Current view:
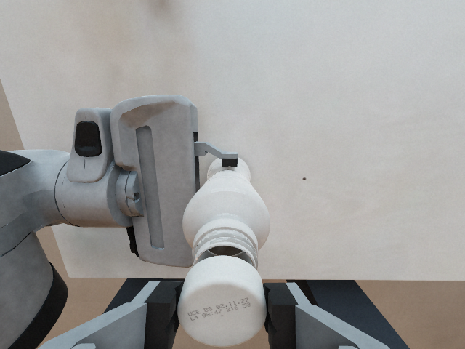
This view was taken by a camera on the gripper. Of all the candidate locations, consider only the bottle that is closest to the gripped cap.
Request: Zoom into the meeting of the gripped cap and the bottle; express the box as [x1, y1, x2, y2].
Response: [150, 200, 290, 340]
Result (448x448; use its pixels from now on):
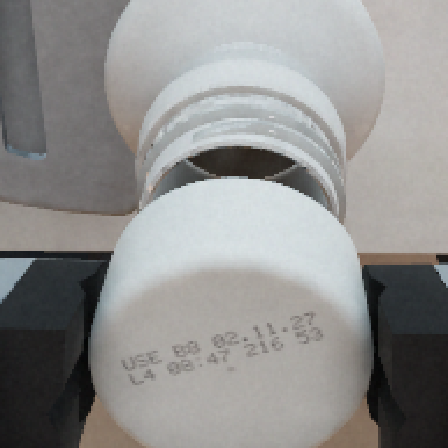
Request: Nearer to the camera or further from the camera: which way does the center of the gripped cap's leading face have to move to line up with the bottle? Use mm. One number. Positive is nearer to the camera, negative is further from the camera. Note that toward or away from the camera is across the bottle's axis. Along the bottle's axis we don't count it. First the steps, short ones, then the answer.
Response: Leading end at (235, 281), bottle at (239, 224)
Gap along the axis ≈ 6.4 mm
Pushed straight on, it lands at (237, 244)
Its miss has a component of 19.9 px further from the camera
Scale that way ≈ 4.77 px/mm
Offset = 19.9 / 4.77 = 4.2 mm
So: 4.2
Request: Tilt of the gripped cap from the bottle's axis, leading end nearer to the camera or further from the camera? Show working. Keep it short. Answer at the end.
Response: If it were straight, the gripped cap would be seen about 51° from end-on
It's seen about 49° from end-on
Its tail end leans 51 - 49 = 2° nearer to the camera, so its leading end points further from the camera
So: further
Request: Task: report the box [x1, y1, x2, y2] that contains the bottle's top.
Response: [137, 139, 340, 300]
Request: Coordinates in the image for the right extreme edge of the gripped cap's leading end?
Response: (360, 285)
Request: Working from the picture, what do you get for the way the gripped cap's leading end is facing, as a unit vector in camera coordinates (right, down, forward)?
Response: [0.00, -0.24, 0.97]
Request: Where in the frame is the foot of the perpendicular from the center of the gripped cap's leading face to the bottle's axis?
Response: (237, 260)
